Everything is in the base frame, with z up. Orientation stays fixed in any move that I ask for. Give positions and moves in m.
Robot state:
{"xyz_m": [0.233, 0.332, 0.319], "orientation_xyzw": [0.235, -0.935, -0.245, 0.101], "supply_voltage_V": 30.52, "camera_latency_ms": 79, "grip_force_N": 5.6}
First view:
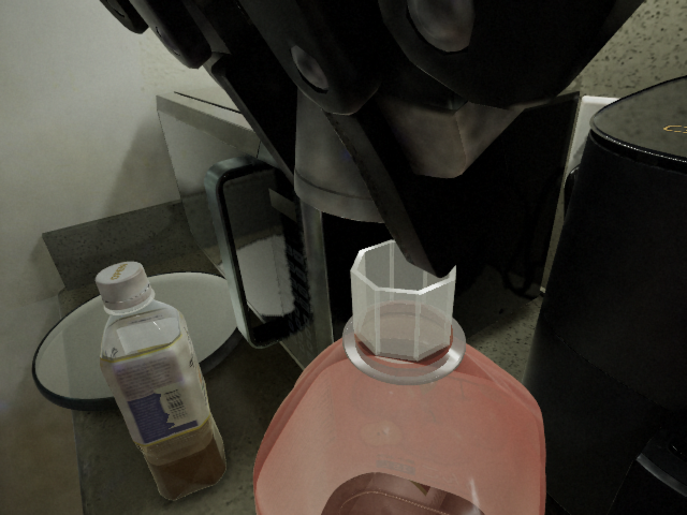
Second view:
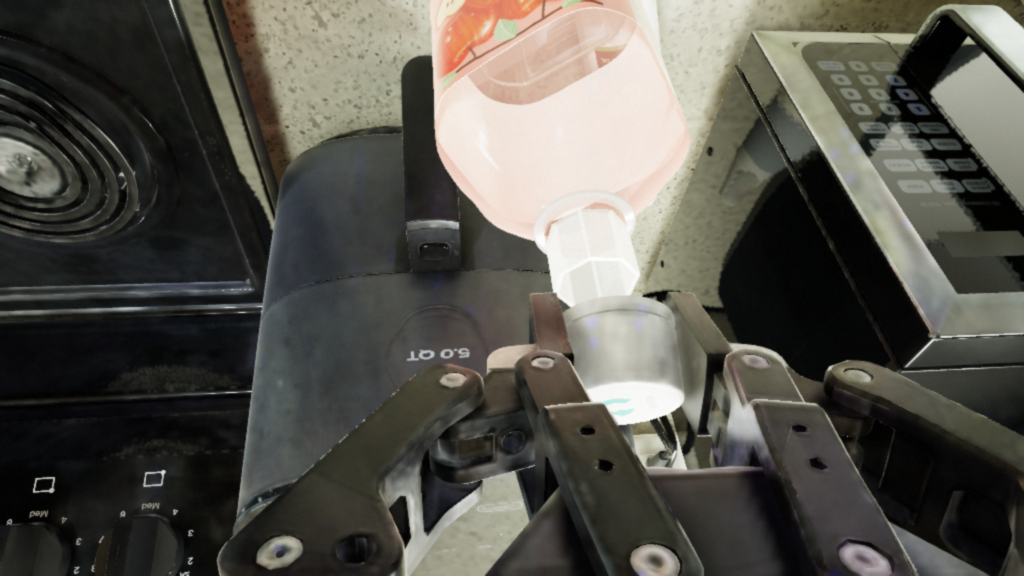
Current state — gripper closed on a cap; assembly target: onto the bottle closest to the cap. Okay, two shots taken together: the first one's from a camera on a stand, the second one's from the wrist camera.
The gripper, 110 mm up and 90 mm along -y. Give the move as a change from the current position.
[0.000, -0.090, 0.110]
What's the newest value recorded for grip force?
5.6 N
